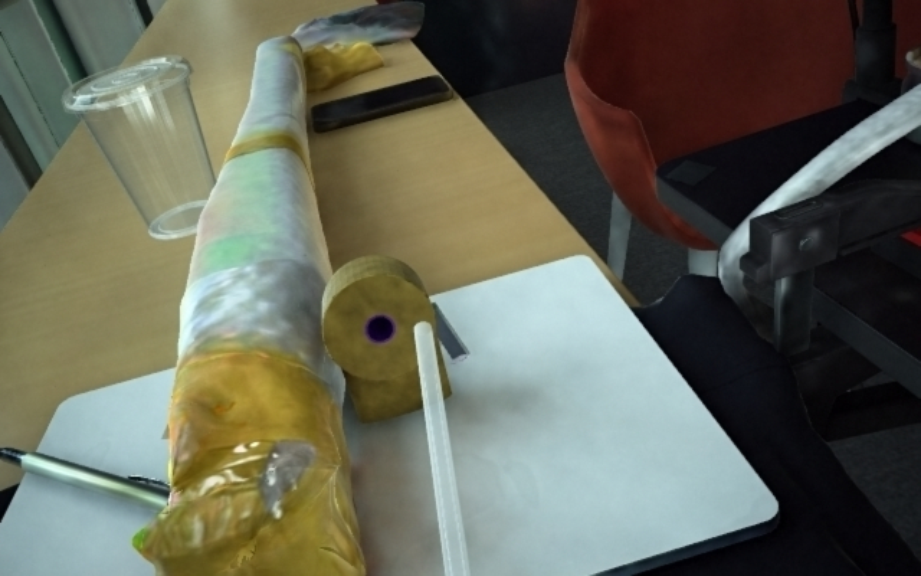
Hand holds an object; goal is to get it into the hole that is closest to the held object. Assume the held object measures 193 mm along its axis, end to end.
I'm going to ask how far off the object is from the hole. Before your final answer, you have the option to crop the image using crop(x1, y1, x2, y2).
crop(340, 230, 540, 430)
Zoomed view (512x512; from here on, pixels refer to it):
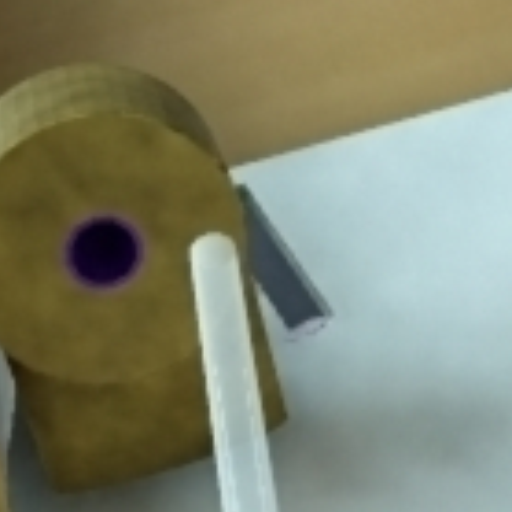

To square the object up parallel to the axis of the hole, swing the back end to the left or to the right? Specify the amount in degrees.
right, 6 deg

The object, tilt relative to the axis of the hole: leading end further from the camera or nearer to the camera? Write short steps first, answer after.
Leading end at (213, 250)
30 mm back along its center line: (236, 415)
If it were straight, that would be at (247, 346)
The difference has a component of 70.0 px further from the camera
At about 7.86 px/mm, that's 70.0 / 7.86 = 8.9 mm
Its back end leans asin(8.9 / 30) = 17° that way, so its leading end points nearer to the camera
Answer: nearer

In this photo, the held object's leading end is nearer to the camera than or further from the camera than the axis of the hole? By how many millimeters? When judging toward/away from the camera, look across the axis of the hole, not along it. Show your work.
Leading end at (213, 250), hole at (103, 252)
Gap along the axis ≈ 33.0 mm
Pushed straight in, it lands at (183, 168)
Its miss has a component of 59.1 px nearer to the camera
Scale that way ≈ 6.43 px/mm
Offset = 59.1 / 6.43 = 9.2 mm
Answer: nearer, 9.2 mm

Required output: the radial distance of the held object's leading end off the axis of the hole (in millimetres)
17.0 mm
